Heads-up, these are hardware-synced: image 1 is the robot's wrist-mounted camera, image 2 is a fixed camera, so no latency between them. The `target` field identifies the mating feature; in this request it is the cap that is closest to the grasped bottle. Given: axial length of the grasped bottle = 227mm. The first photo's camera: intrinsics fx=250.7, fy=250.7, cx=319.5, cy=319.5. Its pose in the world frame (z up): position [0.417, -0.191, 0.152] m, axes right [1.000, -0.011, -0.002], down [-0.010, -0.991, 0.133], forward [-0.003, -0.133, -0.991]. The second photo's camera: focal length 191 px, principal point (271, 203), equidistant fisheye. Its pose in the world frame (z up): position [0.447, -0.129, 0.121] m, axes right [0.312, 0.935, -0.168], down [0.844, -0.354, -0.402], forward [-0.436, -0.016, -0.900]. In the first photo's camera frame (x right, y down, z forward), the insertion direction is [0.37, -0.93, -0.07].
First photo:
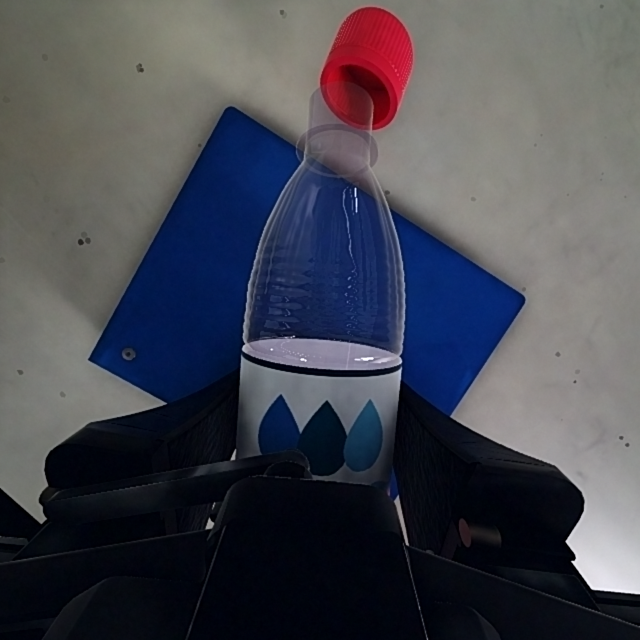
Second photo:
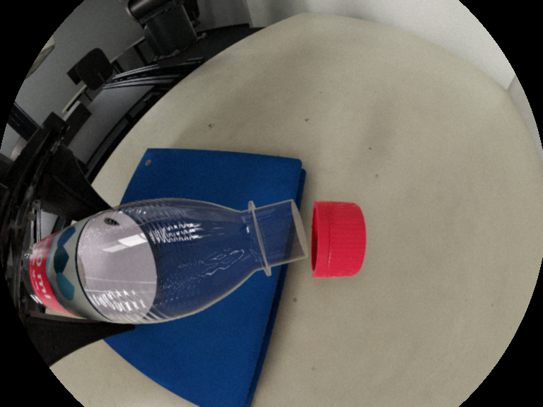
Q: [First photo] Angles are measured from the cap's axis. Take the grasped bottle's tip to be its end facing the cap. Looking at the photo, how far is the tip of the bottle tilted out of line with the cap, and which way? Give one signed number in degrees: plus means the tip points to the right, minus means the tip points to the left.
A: -17°
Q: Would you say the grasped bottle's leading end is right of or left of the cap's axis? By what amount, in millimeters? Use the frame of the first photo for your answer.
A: 4.6 mm left
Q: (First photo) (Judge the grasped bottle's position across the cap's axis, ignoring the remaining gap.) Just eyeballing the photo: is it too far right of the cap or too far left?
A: It's too far left.
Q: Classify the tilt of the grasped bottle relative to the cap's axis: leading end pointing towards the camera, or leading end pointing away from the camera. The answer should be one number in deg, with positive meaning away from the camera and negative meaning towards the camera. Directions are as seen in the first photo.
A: 4
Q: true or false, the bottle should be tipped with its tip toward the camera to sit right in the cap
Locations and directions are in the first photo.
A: true
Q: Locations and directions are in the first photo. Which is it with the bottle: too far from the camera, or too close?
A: Too far from the camera, 1.1 mm.
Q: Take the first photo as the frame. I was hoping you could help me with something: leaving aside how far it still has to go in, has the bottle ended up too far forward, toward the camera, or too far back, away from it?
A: back
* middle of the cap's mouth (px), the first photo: (357, 98)
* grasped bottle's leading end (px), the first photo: (340, 110)
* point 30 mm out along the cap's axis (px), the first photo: (329, 173)
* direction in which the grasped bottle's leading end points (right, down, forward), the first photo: [0.08, -1.00, -0.05]
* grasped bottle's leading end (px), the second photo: (299, 228)
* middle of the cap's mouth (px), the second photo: (314, 239)
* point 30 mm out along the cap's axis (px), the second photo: (242, 237)
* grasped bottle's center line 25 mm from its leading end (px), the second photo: (241, 242)
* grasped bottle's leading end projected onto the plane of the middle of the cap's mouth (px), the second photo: (314, 228)
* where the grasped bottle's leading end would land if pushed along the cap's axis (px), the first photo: (346, 94)
